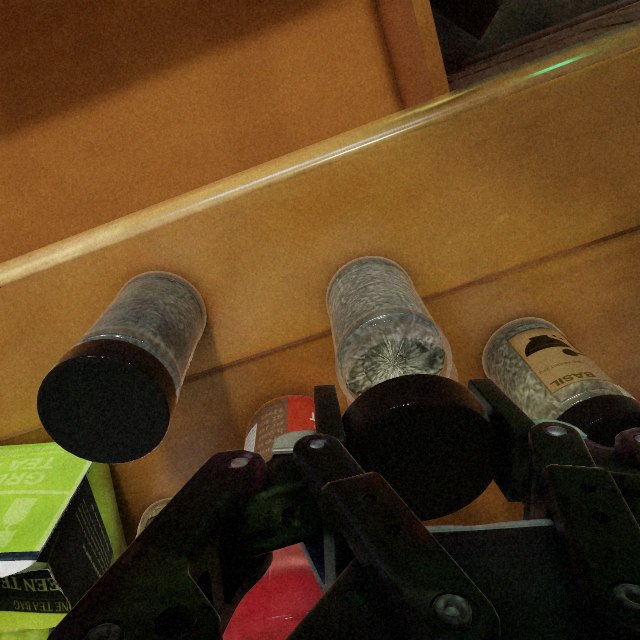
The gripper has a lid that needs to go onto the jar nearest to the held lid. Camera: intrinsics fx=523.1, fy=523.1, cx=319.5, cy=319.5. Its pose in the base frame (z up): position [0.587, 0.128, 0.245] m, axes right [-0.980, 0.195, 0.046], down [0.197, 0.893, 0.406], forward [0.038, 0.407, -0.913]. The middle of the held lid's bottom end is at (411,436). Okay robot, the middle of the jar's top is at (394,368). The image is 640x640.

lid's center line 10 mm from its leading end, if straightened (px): (418,457)
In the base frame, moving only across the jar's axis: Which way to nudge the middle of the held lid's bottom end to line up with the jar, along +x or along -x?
-x
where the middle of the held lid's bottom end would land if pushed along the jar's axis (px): (387,364)
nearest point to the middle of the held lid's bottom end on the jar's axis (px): (420,440)
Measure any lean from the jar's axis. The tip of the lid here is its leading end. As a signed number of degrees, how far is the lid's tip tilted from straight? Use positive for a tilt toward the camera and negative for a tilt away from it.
+4°
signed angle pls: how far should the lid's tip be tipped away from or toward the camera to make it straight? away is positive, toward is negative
+4°
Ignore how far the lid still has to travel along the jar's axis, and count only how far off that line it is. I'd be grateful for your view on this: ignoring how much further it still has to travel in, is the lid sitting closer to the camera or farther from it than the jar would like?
closer
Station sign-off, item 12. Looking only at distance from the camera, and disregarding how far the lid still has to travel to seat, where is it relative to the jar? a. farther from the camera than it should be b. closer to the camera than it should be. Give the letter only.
b
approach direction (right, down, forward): [-0.05, -0.41, 0.91]
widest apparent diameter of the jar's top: 117 px
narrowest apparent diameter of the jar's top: 100 px
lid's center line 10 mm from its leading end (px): (418,459)
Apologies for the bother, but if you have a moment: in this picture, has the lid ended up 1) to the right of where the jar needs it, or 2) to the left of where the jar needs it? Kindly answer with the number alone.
2
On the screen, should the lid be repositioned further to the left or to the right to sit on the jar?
It should be repositioned further to the right.
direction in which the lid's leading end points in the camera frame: [-0.05, -0.47, 0.88]
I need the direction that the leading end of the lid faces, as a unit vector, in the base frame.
[-0.01, -0.07, -1.00]
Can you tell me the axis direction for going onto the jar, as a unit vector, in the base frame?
[0.00, 0.00, -1.00]
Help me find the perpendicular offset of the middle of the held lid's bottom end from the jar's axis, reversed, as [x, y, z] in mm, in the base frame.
[-2.6, 2.2, 0.0]
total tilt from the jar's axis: 4 deg
